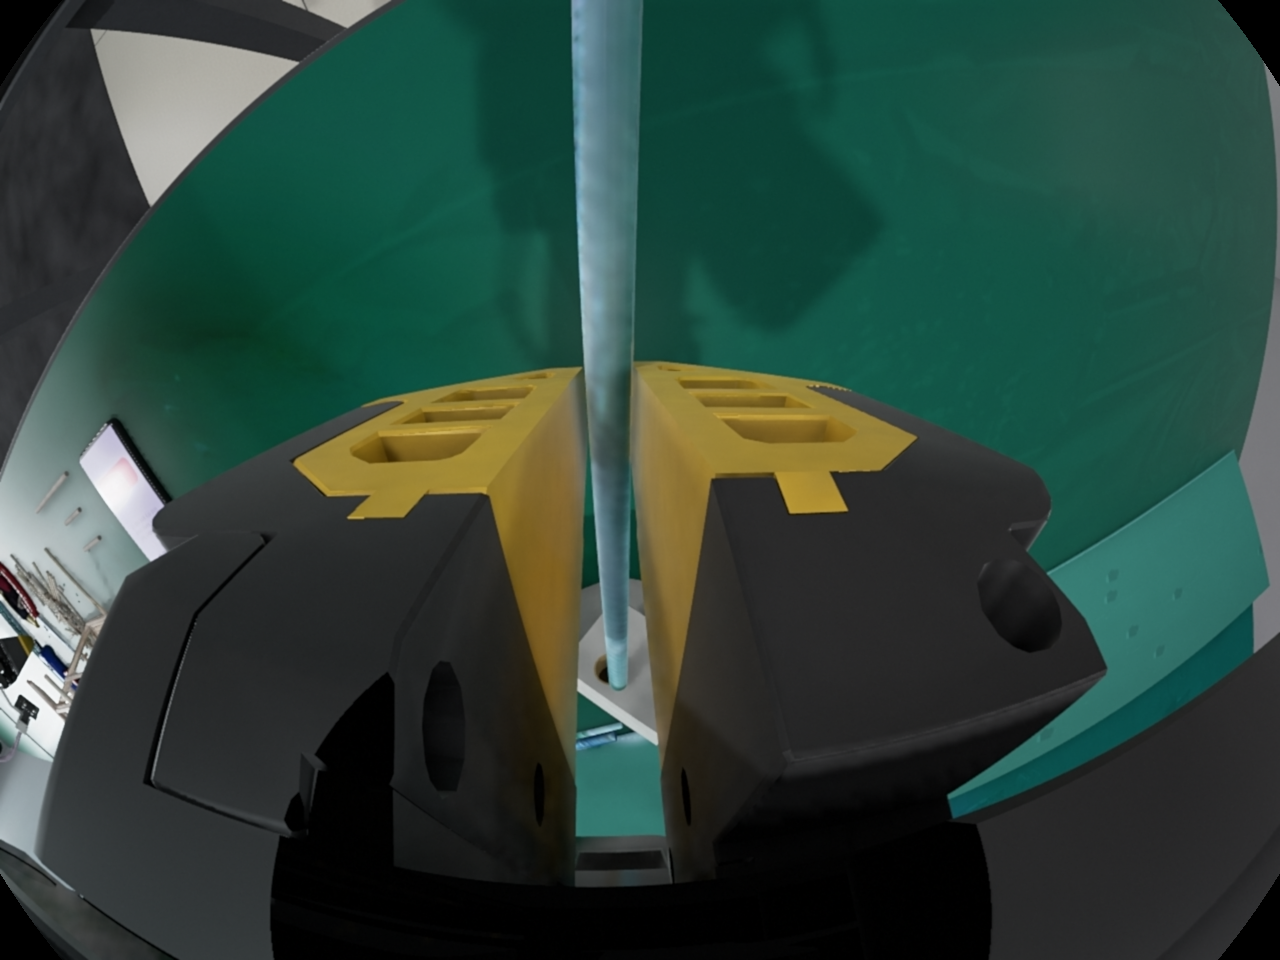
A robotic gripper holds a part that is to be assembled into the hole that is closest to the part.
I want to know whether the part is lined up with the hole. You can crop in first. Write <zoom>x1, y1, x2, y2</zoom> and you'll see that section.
<zoom>570, 640, 670, 740</zoom>
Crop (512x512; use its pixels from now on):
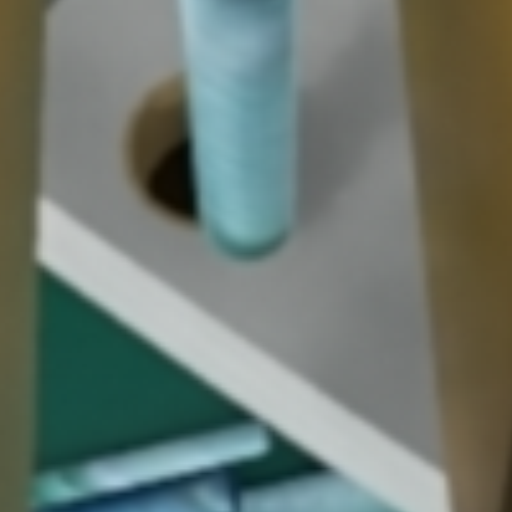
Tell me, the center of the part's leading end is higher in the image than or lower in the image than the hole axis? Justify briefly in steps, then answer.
Leading end at (247, 219), hole at (207, 148)
Gap along the axis ≈ 3.8 mm
Pushed straight in, it lands at (248, 228)
Its miss has a component of 79.3 px toward the bottom of the picture
Scale that way ≈ 11.51 px/mm
Offset = 79.3 / 11.51 = 6.9 mm
Answer: lower
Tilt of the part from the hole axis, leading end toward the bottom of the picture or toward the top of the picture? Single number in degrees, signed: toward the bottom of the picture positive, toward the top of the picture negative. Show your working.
Leading end at (247, 219)
30 mm back along its center line: (242, 102)
If it were straight, that would be at (239, 132)
The difference has a component of 30.6 px toward the top of the picture
At about 13.42 px/mm, that's 30.6 / 13.42 = 2.3 mm
Its tail end leans asin(2.3 / 30) = 4° that way, so its leading end points toward the bottom of the picture
Answer: 4
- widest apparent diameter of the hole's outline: 156 px
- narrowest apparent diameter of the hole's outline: 145 px
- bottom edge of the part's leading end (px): (246, 262)
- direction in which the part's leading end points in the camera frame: [-0.03, 0.63, 0.78]
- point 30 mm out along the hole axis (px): (194, 53)
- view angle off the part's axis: 16°
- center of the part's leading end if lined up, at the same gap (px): (206, 138)
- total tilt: 4°
